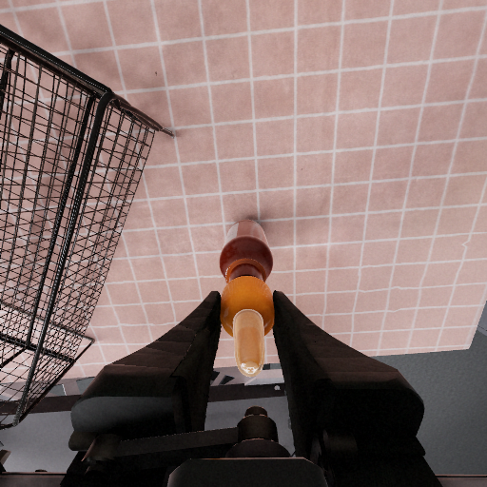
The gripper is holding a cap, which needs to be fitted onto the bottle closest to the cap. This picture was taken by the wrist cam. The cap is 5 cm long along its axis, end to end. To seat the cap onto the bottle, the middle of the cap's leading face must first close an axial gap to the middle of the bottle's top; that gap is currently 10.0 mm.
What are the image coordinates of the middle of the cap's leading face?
(246, 299)

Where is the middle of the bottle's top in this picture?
(246, 290)

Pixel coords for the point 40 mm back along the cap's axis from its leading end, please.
(247, 349)

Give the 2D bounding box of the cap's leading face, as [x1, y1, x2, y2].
[221, 275, 272, 321]

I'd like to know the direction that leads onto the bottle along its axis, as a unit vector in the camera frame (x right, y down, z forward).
[0.01, -0.31, 0.95]

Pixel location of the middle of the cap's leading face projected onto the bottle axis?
(246, 299)

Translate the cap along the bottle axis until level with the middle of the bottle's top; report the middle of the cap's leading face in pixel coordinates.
(246, 290)

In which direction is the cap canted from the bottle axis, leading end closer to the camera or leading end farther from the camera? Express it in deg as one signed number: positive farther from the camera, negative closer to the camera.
+4

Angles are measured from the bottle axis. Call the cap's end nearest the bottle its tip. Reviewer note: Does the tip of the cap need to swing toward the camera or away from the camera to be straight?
The tip needs to swing 4° toward the camera.
